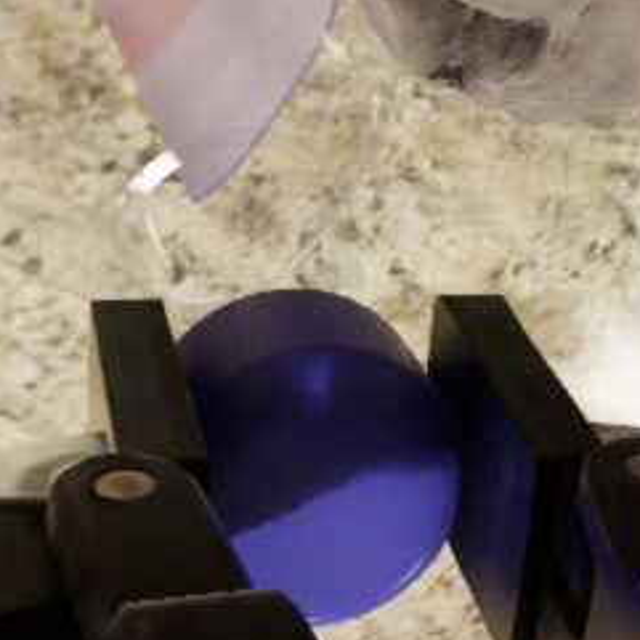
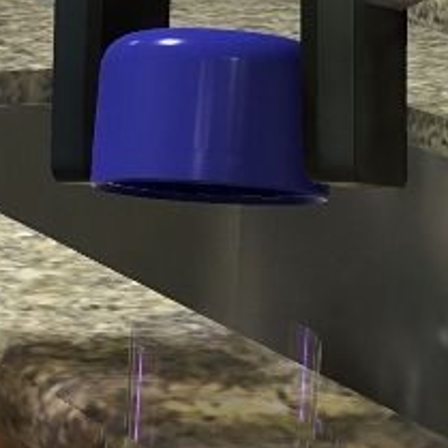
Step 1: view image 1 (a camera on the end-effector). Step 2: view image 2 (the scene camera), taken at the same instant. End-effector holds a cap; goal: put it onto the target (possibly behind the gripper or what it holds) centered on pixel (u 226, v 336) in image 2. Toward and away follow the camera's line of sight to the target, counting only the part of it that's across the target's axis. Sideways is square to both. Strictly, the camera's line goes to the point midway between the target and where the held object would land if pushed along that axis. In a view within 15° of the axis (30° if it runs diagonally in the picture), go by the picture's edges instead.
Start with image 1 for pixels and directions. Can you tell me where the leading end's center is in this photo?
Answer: (284, 425)

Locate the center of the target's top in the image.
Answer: (262, 310)

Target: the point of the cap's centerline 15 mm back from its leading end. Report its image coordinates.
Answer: (312, 485)

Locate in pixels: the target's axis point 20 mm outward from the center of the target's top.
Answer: (313, 419)

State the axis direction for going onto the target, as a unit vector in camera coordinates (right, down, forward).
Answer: [-0.16, -0.53, 0.83]

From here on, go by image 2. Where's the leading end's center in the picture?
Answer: (210, 194)

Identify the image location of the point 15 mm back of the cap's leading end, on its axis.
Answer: (217, 80)

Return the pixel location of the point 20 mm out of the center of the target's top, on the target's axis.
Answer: (234, 189)

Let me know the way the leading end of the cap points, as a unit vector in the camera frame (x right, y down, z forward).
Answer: [-0.05, 1.00, -0.07]

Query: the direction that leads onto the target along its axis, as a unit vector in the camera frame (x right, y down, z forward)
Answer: [-0.07, 0.97, 0.24]

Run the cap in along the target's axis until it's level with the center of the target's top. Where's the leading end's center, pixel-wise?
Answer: (202, 334)

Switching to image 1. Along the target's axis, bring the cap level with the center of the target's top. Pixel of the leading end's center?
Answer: (237, 320)

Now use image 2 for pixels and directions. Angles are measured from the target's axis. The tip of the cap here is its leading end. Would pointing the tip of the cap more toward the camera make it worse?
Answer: Yes

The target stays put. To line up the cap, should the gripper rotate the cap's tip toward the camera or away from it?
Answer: Rotate the tip 18° away from the camera.

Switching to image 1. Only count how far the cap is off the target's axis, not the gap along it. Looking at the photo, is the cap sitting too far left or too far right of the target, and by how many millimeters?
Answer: Too far left, 3 mm

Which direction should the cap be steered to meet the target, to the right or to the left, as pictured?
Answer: It should be steered to the right.
